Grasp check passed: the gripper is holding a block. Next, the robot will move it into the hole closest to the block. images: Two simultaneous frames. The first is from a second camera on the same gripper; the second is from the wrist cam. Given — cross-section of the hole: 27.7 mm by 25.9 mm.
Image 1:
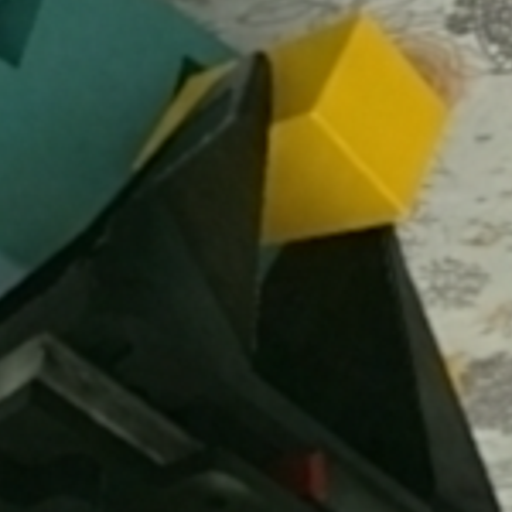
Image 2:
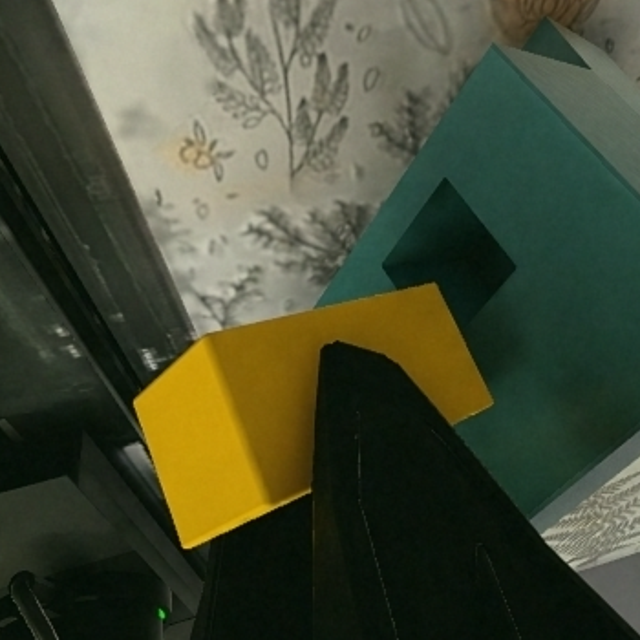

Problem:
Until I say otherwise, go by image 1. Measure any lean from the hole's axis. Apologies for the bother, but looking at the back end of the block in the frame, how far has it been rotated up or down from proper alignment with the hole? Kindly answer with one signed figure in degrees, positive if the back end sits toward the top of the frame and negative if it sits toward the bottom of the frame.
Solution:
-2°
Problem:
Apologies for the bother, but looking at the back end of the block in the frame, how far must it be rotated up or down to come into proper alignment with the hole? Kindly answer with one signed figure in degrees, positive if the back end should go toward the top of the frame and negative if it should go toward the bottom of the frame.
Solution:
+2°
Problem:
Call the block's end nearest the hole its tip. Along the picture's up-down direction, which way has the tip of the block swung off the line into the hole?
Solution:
Upward
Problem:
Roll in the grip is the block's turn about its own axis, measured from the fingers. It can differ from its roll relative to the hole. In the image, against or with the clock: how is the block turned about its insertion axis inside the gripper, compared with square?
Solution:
with the clock
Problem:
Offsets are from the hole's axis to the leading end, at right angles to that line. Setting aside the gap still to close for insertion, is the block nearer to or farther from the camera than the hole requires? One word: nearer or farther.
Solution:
nearer
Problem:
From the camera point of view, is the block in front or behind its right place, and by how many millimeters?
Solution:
In front, 19 mm
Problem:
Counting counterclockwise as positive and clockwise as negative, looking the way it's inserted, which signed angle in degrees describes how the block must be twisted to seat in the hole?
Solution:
15°
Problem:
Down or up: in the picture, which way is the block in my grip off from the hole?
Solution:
down
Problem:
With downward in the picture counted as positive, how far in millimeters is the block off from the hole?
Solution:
+6 mm
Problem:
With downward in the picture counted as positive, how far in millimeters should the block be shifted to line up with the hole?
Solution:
-6 mm
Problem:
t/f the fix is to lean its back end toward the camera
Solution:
false
